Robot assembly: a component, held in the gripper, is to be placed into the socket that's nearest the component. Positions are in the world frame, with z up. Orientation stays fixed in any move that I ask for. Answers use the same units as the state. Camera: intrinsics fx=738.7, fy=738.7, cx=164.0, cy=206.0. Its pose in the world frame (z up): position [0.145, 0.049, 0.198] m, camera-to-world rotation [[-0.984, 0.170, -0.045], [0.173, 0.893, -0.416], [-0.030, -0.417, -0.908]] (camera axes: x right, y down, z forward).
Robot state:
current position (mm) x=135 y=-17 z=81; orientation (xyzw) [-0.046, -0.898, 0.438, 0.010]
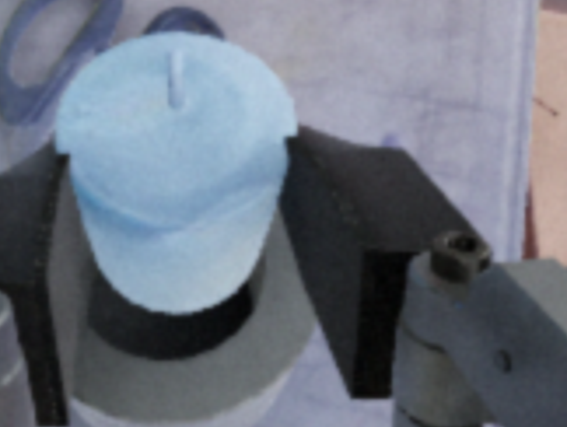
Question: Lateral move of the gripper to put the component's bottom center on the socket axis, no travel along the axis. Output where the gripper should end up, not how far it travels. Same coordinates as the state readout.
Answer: x=138 y=-14 z=81
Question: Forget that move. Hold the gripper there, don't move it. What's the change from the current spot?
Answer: x=0 y=0 z=0
